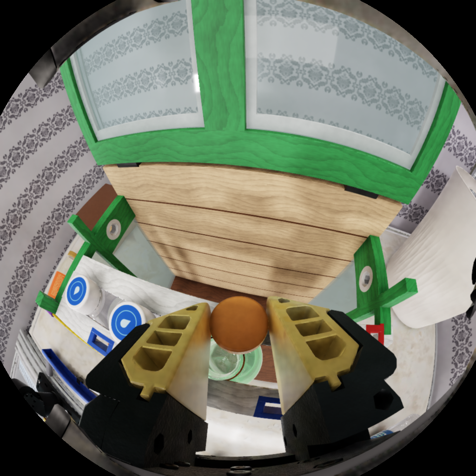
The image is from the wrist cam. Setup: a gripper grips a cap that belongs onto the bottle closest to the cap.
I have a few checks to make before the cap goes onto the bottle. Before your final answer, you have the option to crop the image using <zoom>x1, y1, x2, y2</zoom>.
<zoom>150, 270, 300, 420</zoom>
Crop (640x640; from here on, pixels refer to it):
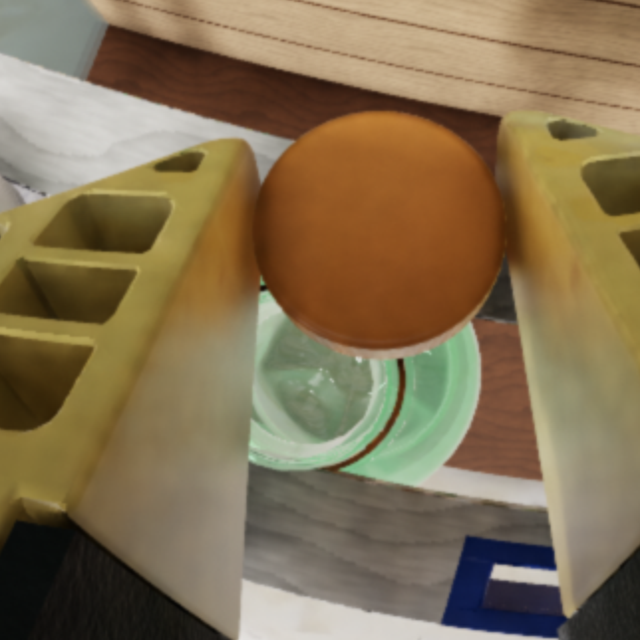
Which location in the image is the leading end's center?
(381, 246)
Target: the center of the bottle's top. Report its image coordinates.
(287, 380)
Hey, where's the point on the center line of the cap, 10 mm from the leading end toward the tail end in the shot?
(379, 229)
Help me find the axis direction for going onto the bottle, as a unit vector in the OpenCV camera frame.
[0.03, 0.58, 0.82]
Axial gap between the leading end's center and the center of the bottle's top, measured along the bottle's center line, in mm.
Unclear when looking along the axis: probably 0 to 9 mm. A side view would settle it.
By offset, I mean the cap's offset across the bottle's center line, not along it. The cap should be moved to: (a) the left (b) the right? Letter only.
a
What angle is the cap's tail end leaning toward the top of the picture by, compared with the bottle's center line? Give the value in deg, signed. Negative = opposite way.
5
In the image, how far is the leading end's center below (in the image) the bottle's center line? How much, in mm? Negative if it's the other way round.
-18.1
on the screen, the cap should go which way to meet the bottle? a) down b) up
a
